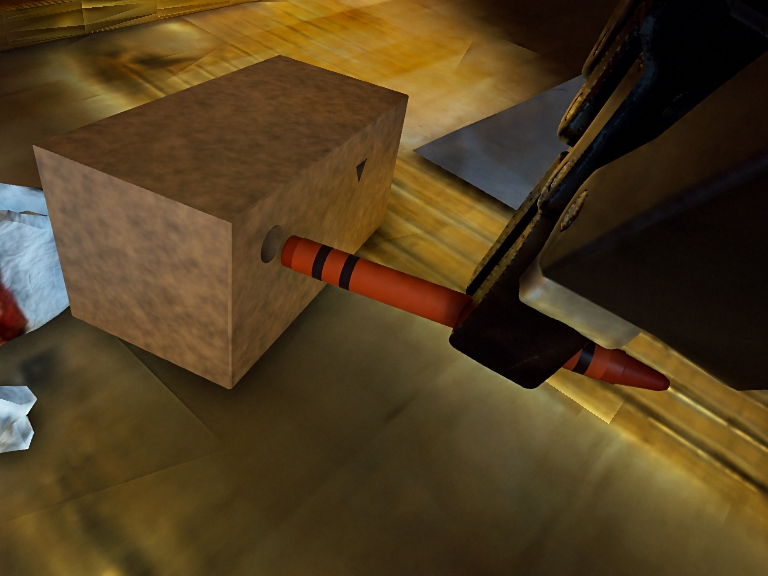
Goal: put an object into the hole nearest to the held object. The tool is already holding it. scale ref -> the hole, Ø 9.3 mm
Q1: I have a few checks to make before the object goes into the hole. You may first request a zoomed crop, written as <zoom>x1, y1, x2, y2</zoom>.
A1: <zoom>210, 190, 400, 380</zoom>
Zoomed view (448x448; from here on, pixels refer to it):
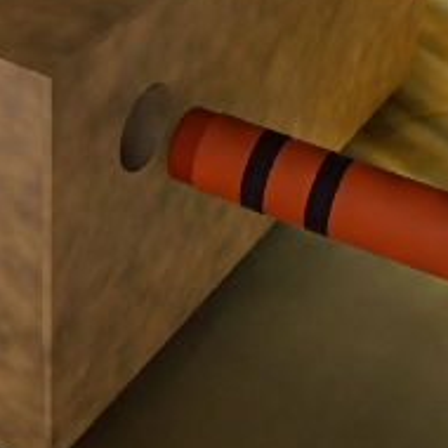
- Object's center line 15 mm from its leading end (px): (325, 192)
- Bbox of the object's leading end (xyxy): [163, 104, 199, 178]
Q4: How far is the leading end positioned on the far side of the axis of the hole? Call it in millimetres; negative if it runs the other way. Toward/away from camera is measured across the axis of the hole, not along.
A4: -0.3
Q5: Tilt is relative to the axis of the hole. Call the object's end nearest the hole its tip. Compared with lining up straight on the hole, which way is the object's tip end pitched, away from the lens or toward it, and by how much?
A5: Toward the lens, 4°
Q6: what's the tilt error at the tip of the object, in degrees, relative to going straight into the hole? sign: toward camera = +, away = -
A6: +4°
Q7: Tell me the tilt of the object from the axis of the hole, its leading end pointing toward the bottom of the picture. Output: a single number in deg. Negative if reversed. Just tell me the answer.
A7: 2
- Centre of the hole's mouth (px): (146, 127)
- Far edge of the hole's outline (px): (164, 135)
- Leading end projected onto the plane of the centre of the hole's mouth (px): (145, 126)
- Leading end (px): (181, 141)
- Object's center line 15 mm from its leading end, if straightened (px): (321, 196)
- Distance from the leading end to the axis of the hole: 0.3 mm
